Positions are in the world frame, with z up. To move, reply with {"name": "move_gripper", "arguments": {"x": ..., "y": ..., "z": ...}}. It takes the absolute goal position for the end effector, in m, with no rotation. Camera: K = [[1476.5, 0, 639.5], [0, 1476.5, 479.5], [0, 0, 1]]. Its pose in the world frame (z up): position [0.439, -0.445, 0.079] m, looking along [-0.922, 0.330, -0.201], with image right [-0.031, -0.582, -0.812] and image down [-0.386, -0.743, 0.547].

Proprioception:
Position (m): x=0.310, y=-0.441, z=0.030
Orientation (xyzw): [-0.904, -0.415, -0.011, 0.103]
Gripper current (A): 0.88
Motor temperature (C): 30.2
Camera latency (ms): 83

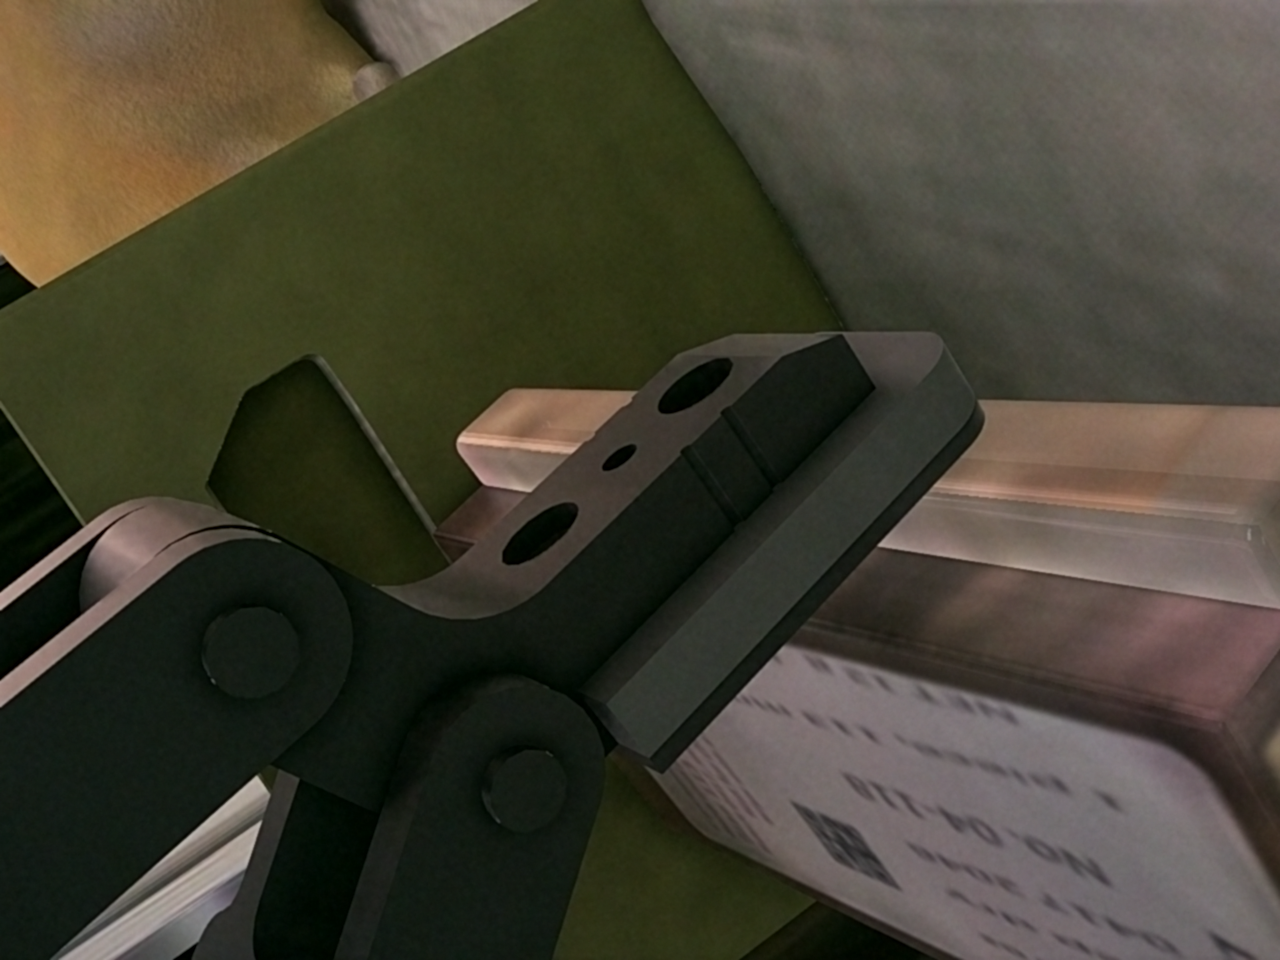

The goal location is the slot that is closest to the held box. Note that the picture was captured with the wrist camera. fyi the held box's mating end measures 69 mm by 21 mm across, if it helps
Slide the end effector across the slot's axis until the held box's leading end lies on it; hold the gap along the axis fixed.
{"name": "move_gripper", "arguments": {"x": 0.318, "y": -0.427, "z": 0.052}}

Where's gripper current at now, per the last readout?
0.88 A
